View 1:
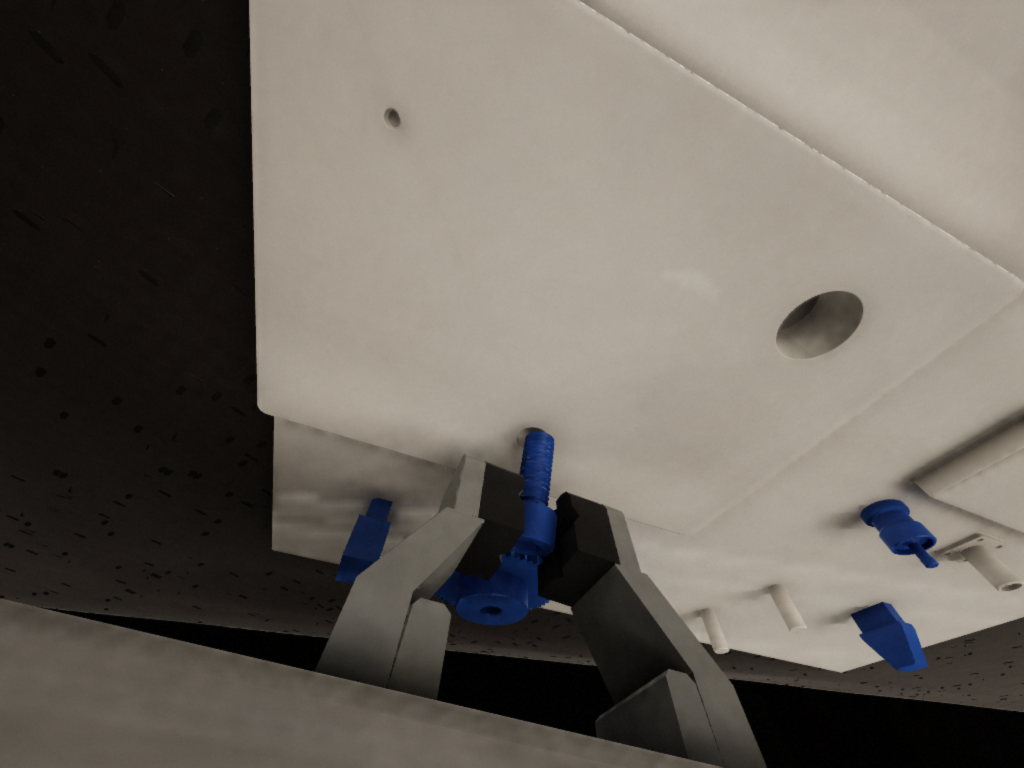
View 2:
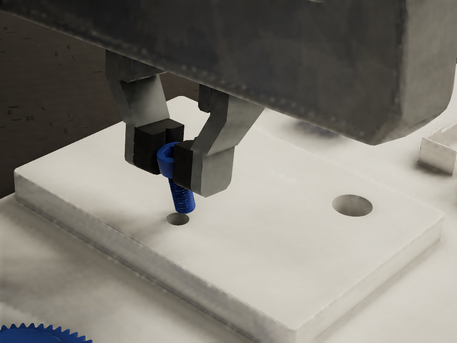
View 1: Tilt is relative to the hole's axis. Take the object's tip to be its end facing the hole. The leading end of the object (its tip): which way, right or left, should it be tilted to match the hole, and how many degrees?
Left, 9°
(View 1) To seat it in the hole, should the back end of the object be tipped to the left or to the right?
right
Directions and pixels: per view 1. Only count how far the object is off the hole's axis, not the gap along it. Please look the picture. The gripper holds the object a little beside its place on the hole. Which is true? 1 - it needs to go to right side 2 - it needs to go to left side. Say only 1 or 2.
2
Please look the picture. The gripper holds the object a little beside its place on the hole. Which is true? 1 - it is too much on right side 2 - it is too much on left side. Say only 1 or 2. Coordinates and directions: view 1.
1
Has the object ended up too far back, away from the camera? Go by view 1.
No
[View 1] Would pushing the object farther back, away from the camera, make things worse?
No
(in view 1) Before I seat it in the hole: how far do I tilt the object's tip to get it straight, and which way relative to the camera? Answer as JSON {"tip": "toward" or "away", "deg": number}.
{"tip": "away", "deg": 11}
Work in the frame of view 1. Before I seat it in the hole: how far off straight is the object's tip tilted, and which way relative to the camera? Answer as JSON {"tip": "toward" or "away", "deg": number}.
{"tip": "toward", "deg": 11}
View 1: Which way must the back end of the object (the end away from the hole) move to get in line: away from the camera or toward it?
Toward it
